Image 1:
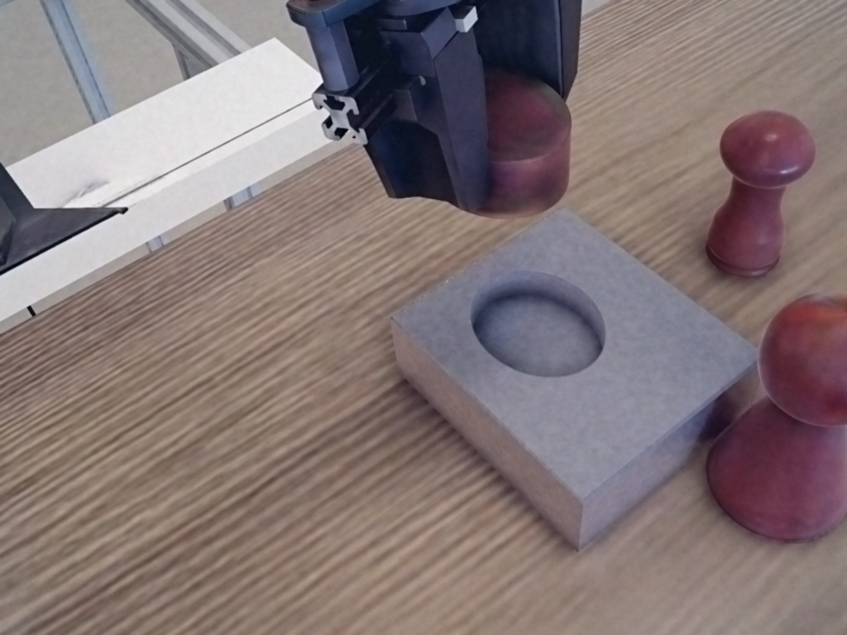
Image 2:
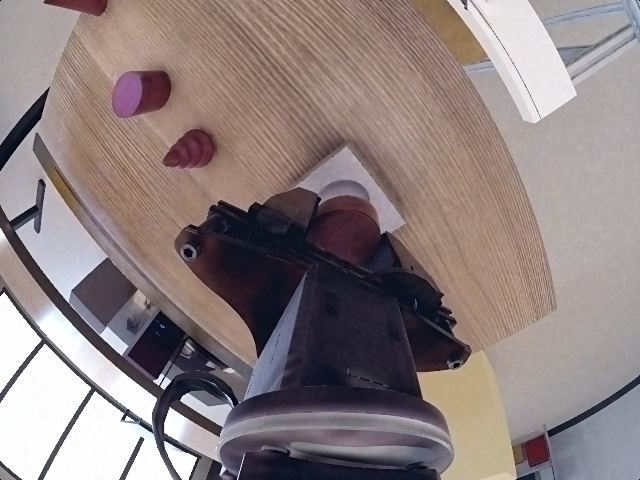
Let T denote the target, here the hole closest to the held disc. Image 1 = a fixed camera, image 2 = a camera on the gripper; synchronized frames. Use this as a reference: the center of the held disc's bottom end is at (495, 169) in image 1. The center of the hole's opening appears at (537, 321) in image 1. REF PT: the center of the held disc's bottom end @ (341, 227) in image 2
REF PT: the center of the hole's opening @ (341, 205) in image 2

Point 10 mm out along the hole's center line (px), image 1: (537, 299)
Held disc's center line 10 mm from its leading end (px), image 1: (494, 138)
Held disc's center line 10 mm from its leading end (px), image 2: (340, 236)
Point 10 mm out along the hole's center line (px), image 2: (339, 211)
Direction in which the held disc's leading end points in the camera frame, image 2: [0.13, -0.51, 0.85]
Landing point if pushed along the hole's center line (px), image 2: (348, 191)
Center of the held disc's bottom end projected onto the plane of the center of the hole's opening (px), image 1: (498, 310)

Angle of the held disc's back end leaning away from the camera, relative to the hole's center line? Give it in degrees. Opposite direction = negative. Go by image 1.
1

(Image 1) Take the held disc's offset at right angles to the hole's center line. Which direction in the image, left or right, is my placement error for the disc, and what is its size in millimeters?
Left, 11.3 mm

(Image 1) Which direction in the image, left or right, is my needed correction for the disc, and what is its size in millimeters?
Right, 11.3 mm

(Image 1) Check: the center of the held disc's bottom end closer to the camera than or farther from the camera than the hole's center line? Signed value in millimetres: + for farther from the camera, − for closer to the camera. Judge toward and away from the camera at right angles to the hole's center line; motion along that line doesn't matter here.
4.4

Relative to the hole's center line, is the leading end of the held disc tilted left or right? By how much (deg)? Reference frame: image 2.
1 degree left
